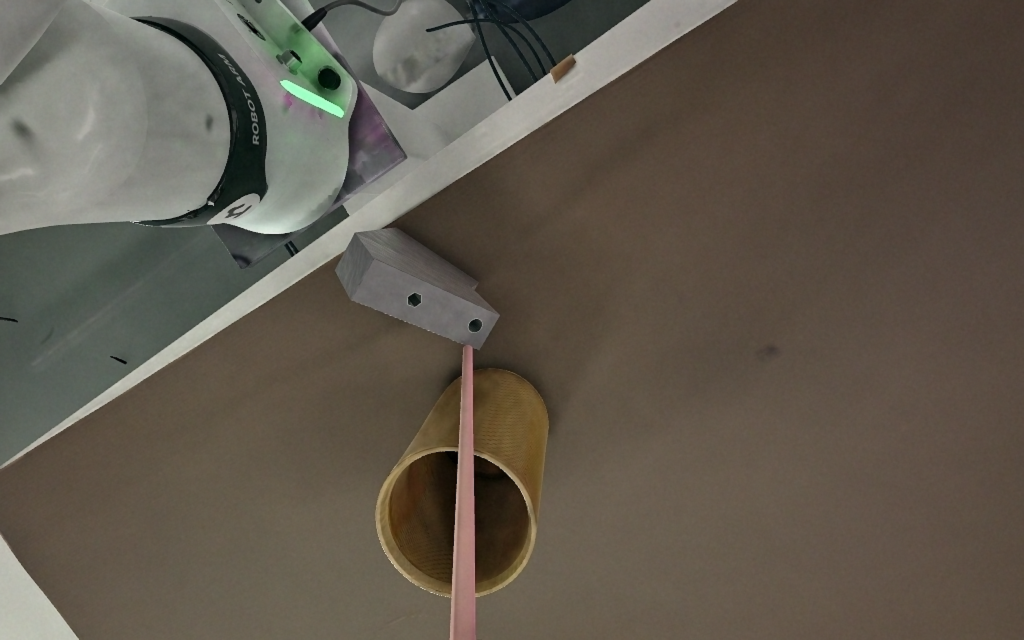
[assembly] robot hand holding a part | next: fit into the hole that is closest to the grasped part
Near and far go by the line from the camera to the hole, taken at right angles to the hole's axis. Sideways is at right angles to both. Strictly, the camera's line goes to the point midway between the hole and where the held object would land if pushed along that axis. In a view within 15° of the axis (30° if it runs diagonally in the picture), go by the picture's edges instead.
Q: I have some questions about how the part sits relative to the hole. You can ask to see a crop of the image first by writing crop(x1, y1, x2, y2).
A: crop(410, 300, 510, 400)
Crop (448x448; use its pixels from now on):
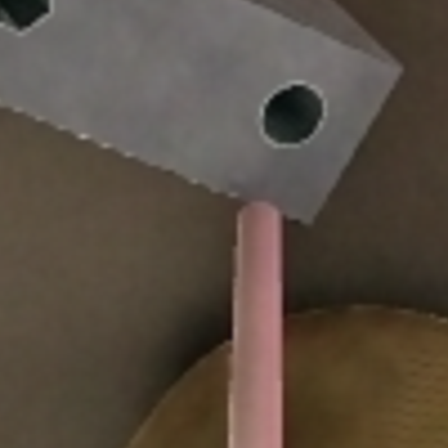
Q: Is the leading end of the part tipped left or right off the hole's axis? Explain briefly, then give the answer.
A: Leading end at (259, 213)
30 mm back along its center line: (256, 344)
If it were straight, that would be at (353, 329)
The difference has a component of 83.0 px left
At about 8.66 px/mm, that's 83.0 / 8.66 = 9.6 mm
Its tail end leans asin(9.6 / 30) = 19° that way, so its leading end points right
Answer: right
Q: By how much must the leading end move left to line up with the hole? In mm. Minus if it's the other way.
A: -11.3
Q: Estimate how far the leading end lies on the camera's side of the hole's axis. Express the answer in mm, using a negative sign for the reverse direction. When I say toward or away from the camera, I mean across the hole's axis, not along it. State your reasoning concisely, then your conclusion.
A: Leading end at (259, 213), hole at (292, 115)
Gap along the axis ≈ 3.5 mm
Pushed straight in, it lands at (248, 201)
Its miss has a component of 36.7 px away from the camera
Scale that way ≈ 6.49 px/mm
Offset = 36.7 / 6.49 = 5.7 mm
Answer: -5.7
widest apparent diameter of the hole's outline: 66 px
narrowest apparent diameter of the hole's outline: 54 px
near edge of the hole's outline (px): (274, 94)
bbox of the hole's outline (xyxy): [261, 84, 323, 145]
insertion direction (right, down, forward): [-0.43, -0.41, 0.80]
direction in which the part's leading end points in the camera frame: [-0.06, -0.46, 0.89]
